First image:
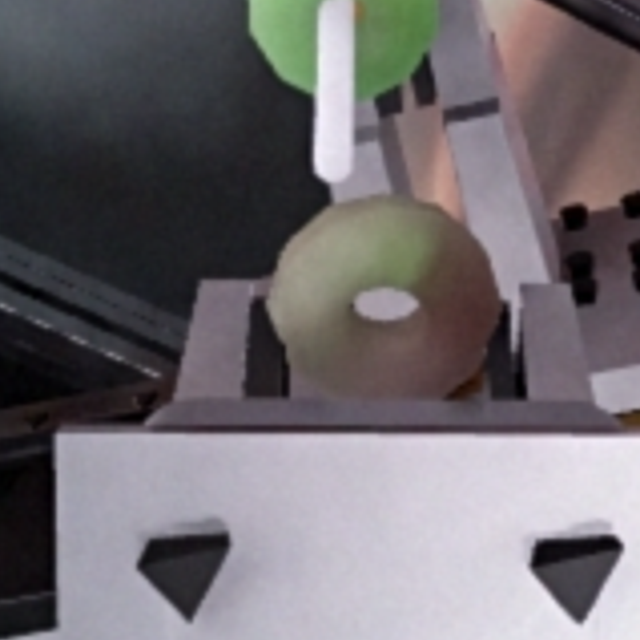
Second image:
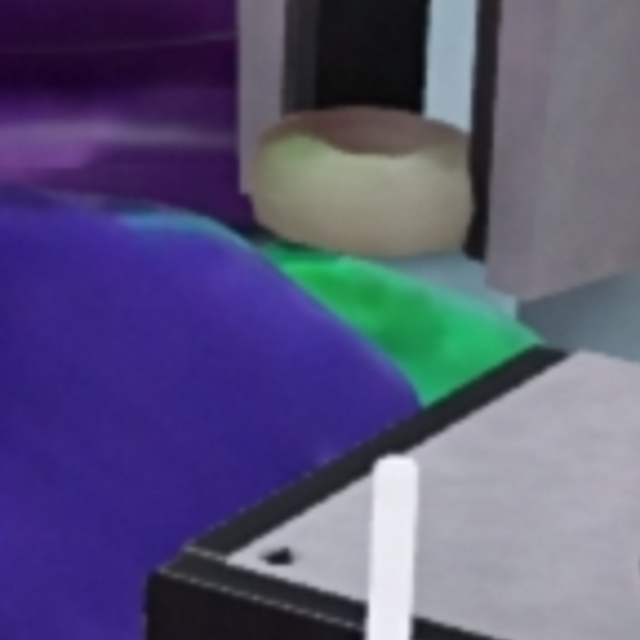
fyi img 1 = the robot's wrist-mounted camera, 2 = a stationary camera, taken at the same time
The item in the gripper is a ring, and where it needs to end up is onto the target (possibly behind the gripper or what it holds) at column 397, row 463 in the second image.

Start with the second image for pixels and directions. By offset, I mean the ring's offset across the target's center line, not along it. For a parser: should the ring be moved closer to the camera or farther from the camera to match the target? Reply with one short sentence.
It should be moved closer to the camera.

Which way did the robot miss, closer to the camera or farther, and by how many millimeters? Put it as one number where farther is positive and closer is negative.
+3 mm

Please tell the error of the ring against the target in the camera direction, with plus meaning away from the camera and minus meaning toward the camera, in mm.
+3 mm

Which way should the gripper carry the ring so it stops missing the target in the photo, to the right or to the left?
It should carry it to the right.
